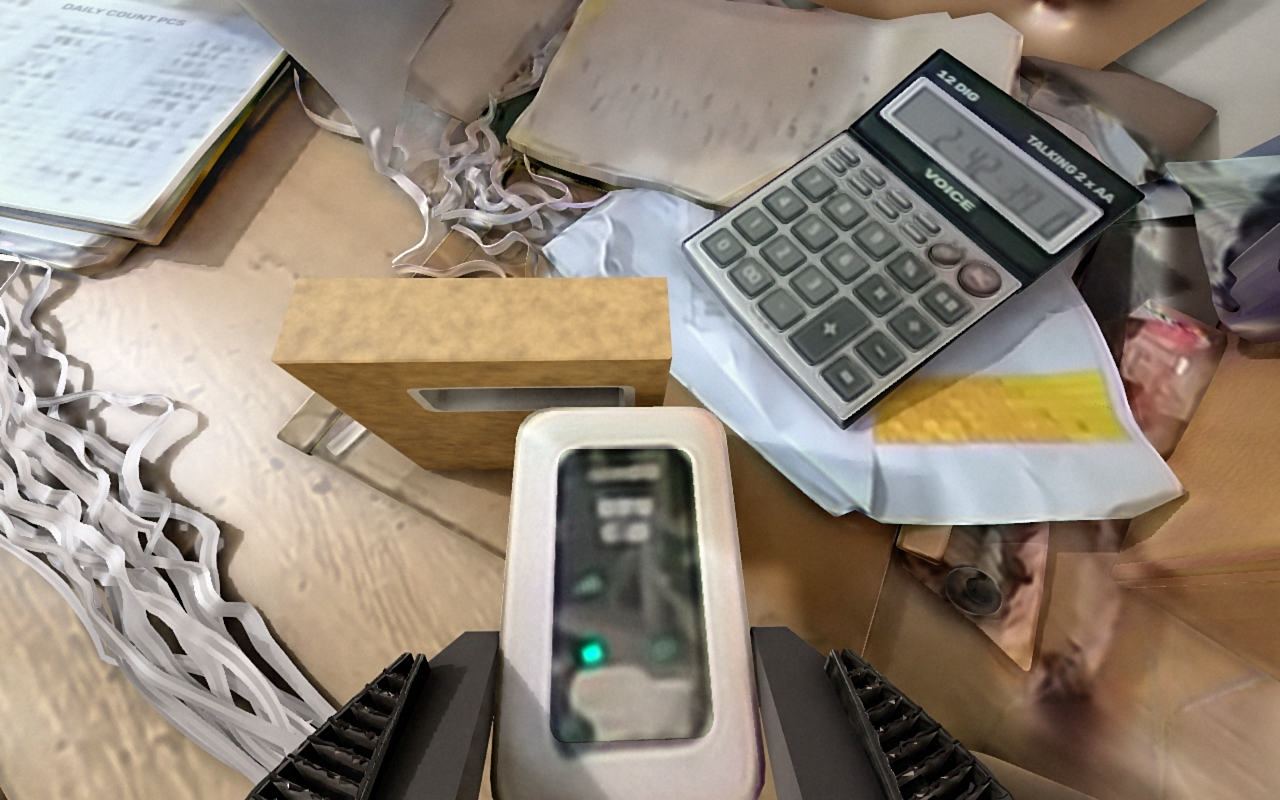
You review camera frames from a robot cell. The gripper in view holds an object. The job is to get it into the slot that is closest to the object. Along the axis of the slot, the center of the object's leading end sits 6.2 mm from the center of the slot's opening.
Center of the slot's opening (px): (526, 399)
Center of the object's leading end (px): (621, 412)
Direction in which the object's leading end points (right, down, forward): [-0.03, -0.92, 0.38]
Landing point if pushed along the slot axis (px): (621, 393)
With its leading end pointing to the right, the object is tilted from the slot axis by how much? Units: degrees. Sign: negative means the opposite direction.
0
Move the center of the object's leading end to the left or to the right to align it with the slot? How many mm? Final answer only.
Left, 29.3 mm
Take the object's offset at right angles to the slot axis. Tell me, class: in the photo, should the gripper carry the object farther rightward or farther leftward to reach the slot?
It should carry it farther leftward.
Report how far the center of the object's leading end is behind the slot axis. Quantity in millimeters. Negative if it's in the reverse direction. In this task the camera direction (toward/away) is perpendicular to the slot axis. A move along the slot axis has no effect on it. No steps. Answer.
-6.4
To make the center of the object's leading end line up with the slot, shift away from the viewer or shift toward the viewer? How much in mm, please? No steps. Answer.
Away, 6.4 mm
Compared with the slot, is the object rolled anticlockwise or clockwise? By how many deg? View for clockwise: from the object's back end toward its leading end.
0°
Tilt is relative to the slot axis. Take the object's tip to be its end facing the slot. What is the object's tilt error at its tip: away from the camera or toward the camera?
The tip is off by 2° toward the camera.
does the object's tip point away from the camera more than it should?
no
